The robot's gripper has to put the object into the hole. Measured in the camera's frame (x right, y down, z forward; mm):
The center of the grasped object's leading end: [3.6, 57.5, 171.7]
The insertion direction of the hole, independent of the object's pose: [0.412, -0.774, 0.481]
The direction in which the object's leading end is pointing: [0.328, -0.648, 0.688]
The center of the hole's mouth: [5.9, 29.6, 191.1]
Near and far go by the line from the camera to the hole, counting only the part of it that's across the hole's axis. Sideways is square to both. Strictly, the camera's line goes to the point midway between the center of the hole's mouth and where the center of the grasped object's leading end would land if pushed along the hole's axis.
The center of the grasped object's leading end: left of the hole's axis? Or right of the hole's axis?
right

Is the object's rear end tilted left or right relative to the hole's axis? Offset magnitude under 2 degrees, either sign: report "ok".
right

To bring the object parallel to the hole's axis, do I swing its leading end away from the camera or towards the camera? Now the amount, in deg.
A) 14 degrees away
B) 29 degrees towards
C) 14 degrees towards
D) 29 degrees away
C

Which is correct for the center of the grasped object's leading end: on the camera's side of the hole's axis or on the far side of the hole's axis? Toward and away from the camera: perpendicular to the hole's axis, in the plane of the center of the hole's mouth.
camera's side
